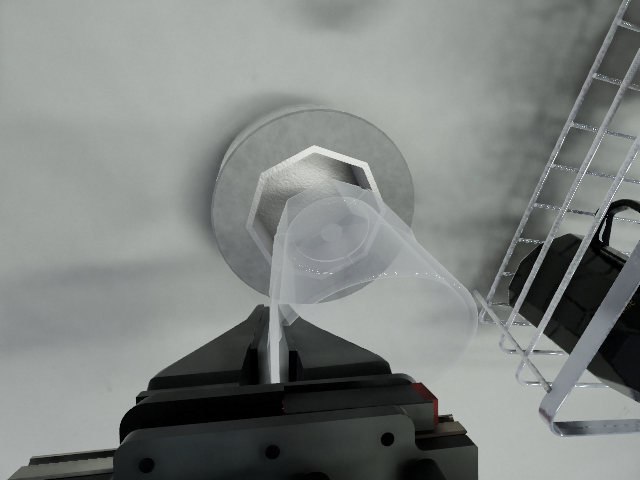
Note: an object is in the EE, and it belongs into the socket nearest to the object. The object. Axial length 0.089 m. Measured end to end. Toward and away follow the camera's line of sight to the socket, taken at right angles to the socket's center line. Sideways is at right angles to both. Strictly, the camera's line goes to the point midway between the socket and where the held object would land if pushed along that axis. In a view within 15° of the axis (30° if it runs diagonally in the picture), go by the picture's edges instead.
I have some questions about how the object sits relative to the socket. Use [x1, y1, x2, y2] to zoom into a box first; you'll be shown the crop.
[190, 100, 510, 420]
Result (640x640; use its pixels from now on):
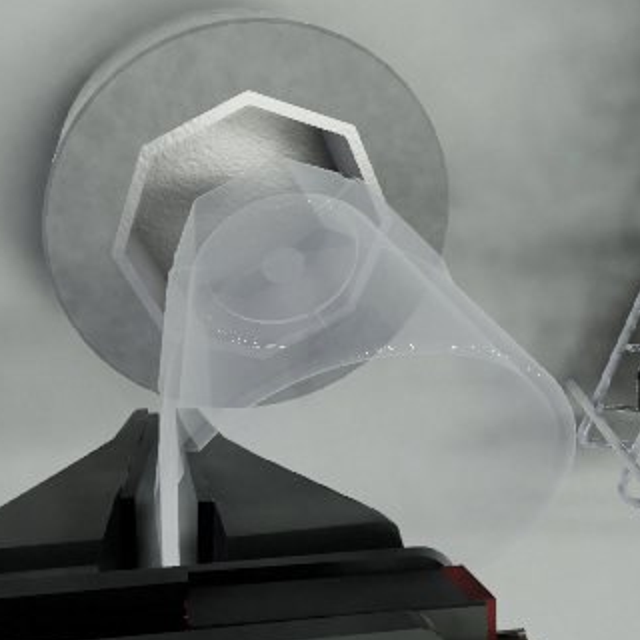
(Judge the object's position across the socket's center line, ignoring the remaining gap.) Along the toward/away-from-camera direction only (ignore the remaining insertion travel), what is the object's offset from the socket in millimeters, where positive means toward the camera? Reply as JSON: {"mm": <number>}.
{"mm": -7}
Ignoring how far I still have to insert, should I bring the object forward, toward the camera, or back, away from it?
I should bring it forward.
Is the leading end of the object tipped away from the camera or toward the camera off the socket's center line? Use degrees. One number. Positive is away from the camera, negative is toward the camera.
-10
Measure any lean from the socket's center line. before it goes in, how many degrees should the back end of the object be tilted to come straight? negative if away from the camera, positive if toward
+10°
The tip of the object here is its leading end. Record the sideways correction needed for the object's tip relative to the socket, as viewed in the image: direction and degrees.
Left, 6°
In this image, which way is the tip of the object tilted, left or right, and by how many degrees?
Right, 6 degrees
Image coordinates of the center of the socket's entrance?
x=256, y=236
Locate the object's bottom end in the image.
x=280, y=258
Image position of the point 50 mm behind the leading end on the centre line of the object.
x=322, y=373
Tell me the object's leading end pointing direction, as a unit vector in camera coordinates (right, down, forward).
[-0.17, -0.58, 0.80]
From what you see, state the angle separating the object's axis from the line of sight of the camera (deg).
36 degrees
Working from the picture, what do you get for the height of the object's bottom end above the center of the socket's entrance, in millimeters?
7 mm
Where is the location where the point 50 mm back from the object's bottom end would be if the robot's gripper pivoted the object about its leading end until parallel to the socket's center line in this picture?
x=327, y=340
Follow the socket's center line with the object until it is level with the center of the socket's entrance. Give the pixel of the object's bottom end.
x=276, y=250
